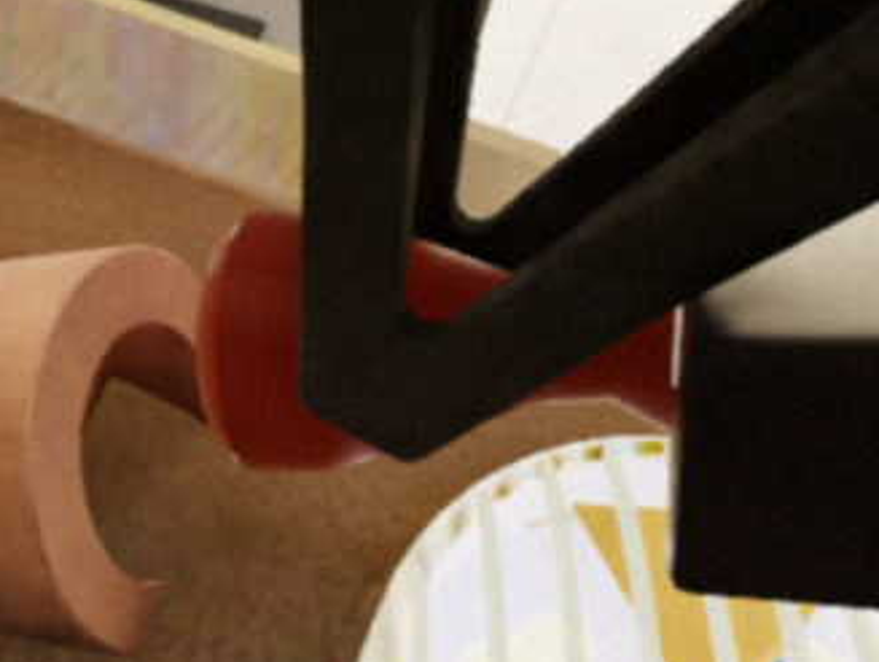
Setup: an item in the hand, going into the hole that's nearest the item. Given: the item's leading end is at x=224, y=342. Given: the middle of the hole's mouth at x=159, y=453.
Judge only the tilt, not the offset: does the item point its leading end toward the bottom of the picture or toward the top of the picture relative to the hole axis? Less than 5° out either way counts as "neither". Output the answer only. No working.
neither
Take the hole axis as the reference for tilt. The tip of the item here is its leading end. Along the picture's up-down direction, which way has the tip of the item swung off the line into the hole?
Upward
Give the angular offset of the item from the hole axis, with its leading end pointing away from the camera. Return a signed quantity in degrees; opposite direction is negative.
-8.3
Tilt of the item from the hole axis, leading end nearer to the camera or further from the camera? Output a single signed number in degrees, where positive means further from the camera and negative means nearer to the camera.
-8.3
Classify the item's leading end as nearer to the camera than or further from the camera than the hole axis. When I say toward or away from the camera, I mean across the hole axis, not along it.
Nearer
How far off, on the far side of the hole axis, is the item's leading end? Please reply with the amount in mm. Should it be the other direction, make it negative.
-1.5
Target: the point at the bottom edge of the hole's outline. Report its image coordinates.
x=163, y=582
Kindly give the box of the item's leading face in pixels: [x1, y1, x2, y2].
[183, 235, 259, 446]
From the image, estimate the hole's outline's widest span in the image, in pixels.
263 px
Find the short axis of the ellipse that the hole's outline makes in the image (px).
143 px
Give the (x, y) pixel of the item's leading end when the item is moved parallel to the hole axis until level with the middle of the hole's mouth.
x=149, y=347
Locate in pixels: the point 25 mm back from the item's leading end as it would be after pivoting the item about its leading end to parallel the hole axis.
x=416, y=330
